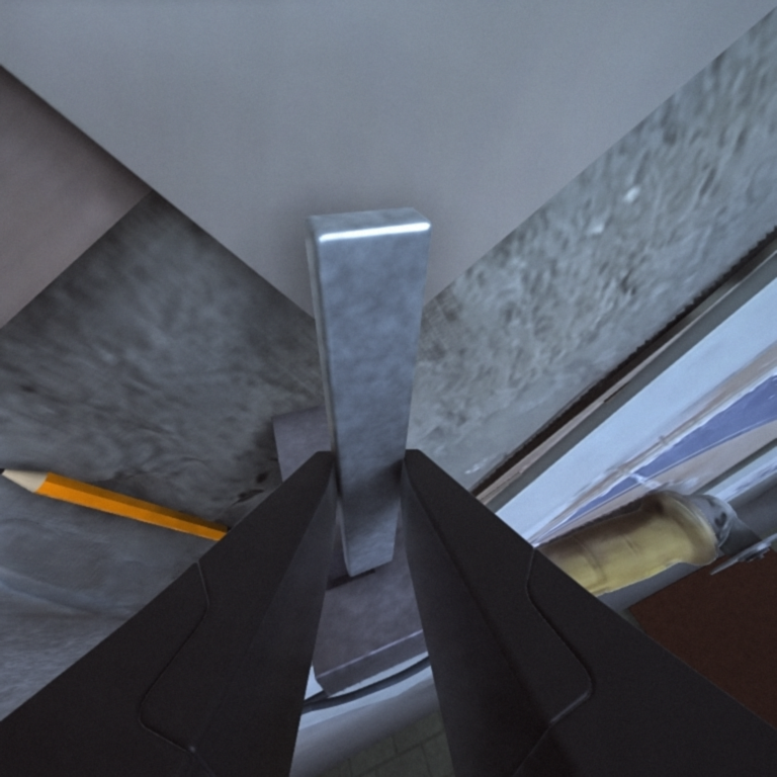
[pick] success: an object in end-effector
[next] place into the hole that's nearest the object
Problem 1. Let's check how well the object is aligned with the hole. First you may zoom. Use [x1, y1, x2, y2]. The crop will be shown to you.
[310, 440, 520, 650]
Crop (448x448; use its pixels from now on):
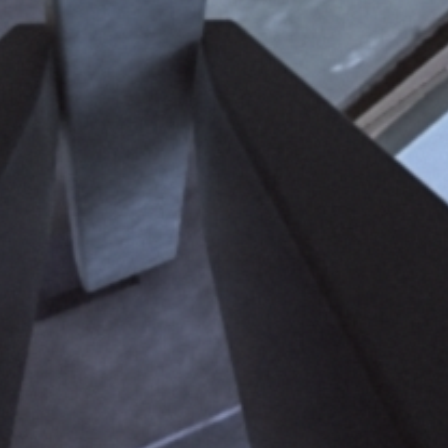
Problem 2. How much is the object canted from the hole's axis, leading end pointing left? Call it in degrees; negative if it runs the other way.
1
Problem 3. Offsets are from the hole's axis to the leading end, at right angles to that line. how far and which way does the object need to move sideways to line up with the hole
6.2 mm left
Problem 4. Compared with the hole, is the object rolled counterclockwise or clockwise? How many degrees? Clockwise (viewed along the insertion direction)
counterclockwise, 1°
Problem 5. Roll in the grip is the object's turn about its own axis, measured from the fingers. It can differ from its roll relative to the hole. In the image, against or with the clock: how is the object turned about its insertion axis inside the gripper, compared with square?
against the clock
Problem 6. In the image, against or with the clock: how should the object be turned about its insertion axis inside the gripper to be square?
with the clock
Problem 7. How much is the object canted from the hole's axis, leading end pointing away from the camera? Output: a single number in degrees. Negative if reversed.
1
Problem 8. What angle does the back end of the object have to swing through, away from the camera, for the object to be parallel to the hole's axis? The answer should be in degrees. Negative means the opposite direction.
1
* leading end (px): (125, 256)
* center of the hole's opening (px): (83, 263)
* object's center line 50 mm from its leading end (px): (125, 60)
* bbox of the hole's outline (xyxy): [12, 208, 154, 325]
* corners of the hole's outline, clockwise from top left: (12, 251), (132, 208), (154, 277), (28, 325)
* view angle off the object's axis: 20°
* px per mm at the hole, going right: 6.9
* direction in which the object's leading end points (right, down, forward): [-0.04, 0.72, 0.69]
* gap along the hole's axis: 2.2 mm
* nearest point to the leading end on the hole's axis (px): (81, 258)
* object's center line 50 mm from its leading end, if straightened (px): (111, 55)
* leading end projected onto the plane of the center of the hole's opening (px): (126, 262)
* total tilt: 2°
